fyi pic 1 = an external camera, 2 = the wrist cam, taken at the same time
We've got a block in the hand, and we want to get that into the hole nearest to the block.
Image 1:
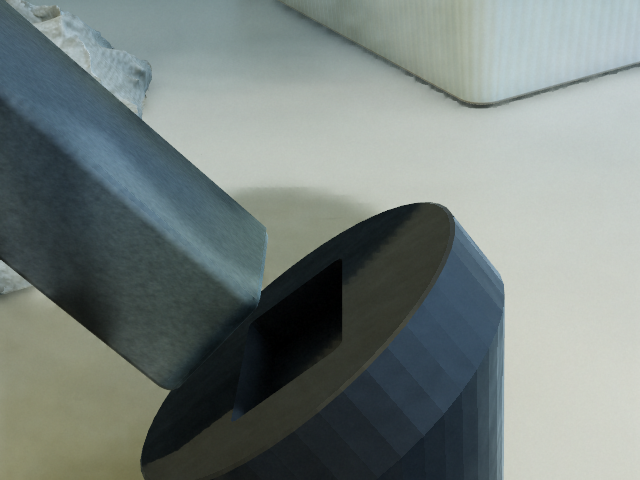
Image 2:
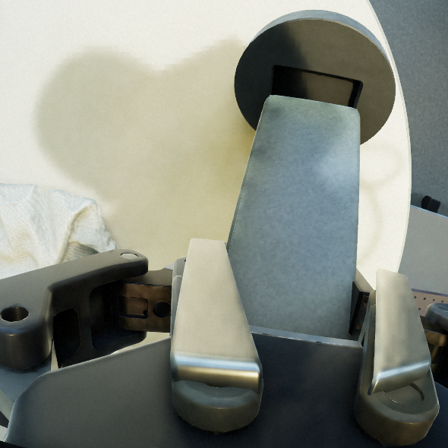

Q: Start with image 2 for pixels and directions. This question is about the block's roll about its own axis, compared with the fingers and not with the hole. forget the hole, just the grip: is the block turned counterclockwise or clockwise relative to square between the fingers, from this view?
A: counterclockwise
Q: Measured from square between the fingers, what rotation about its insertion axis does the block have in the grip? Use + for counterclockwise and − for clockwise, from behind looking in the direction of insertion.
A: 3°
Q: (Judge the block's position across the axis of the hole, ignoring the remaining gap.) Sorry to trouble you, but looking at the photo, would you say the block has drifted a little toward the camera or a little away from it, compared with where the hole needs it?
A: away
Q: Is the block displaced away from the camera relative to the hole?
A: Yes
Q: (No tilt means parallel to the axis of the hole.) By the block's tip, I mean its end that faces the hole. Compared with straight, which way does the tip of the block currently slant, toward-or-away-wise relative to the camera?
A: Toward the camera
